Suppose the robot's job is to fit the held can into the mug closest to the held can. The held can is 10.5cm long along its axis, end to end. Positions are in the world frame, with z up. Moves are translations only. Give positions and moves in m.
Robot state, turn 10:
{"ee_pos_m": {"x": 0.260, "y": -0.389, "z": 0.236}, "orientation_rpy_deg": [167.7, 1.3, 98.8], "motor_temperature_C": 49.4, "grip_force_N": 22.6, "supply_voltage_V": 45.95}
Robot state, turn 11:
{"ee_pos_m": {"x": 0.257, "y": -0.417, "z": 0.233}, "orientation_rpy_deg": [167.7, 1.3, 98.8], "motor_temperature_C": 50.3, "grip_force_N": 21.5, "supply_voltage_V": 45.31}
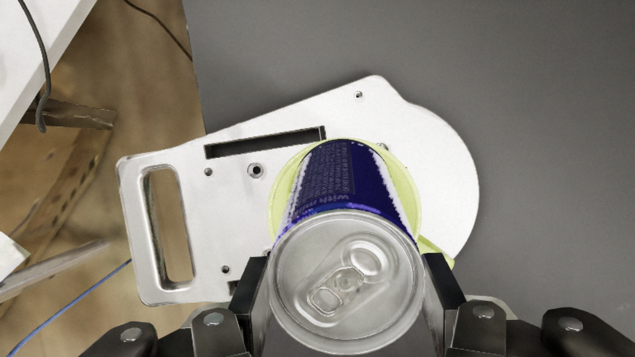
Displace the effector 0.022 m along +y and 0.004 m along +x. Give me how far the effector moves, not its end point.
{"x": 0.004, "y": 0.022, "z": 0.000}
